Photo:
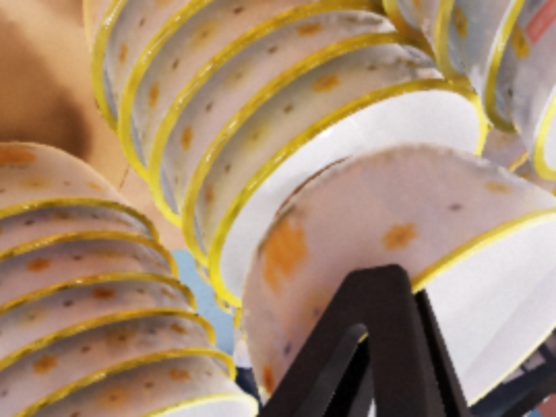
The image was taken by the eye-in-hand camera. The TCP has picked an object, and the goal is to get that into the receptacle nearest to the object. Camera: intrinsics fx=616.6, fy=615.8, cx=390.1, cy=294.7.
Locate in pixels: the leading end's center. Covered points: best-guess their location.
(339, 221)
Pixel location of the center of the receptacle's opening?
(358, 210)
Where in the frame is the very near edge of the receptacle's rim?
(312, 139)
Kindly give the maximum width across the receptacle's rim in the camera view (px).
305 px
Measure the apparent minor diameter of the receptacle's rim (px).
136 px
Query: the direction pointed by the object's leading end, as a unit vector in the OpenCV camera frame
[-0.56, -0.71, 0.43]
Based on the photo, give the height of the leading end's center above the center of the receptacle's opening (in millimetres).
6.4 mm
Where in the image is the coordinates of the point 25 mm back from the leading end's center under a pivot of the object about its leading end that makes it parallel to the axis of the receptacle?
(377, 276)
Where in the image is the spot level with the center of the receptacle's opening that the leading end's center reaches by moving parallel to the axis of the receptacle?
(330, 208)
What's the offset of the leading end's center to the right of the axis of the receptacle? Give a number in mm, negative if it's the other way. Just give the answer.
-7.9
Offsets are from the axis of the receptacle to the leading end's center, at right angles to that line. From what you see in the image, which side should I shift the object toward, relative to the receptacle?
The right
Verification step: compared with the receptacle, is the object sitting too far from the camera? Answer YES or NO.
NO
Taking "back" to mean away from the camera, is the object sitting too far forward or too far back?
too far forward
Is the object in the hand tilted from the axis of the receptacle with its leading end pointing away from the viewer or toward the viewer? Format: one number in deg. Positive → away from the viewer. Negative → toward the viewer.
8
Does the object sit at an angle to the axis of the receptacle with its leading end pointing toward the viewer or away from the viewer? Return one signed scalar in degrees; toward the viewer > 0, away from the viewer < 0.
-8
